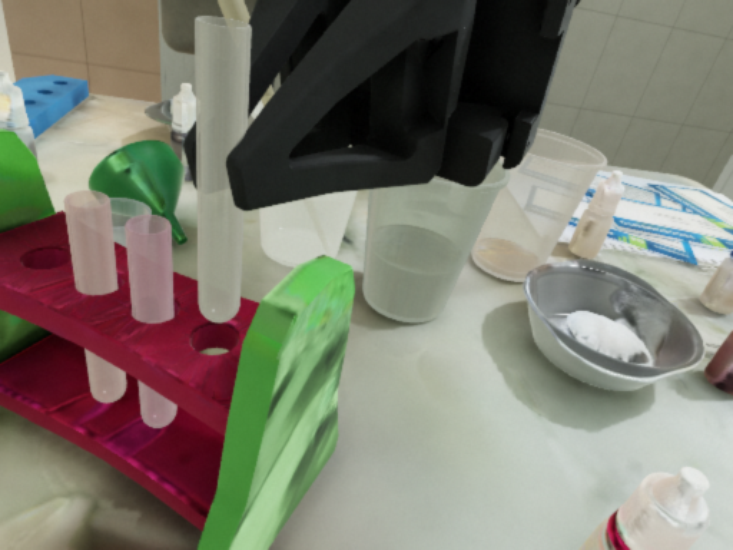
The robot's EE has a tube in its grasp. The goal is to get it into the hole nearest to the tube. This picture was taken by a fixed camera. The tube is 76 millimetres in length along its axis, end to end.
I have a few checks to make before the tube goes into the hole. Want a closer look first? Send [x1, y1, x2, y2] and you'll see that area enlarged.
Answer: [130, 190, 330, 390]
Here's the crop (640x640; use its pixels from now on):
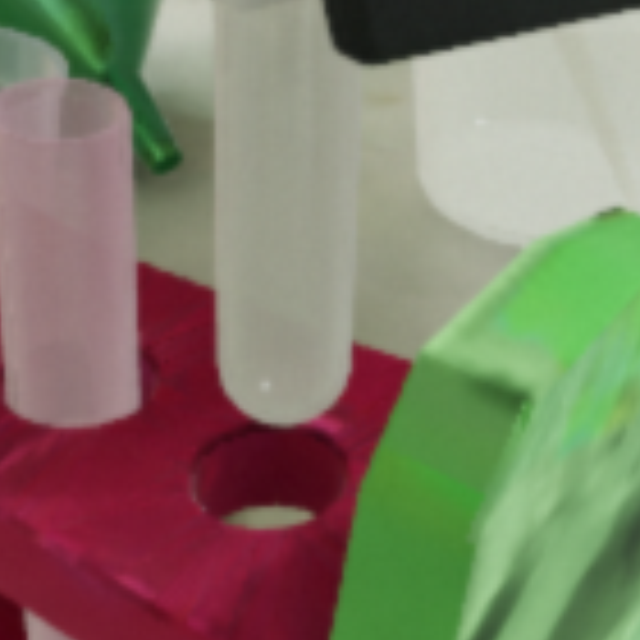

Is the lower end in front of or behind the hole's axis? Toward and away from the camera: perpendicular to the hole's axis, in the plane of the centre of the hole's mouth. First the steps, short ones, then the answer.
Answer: Lower end at (284, 410), hole at (270, 473)
Gap along the axis ≈ 2.4 mm
Pushed straight in, it lands at (283, 432)
Its miss has a component of 41.5 px away from the viewer
Scale that way ≈ 7.43 px/mm
Offset = 41.5 / 7.43 = 5.6 mm
Answer: behind

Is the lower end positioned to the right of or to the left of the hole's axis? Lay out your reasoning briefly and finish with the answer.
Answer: Lower end at (284, 410), hole at (270, 473)
Gap along the axis ≈ 2.4 mm
Pushed straight in, it lands at (283, 432)
Its miss has a component of 12.5 px to the right
Scale that way ≈ 11.97 px/mm
Offset = 12.5 / 11.97 = 1.0 mm
Answer: right
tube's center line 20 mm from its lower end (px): (287, 216)
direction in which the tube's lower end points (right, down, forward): [-0.17, 0.83, 0.54]
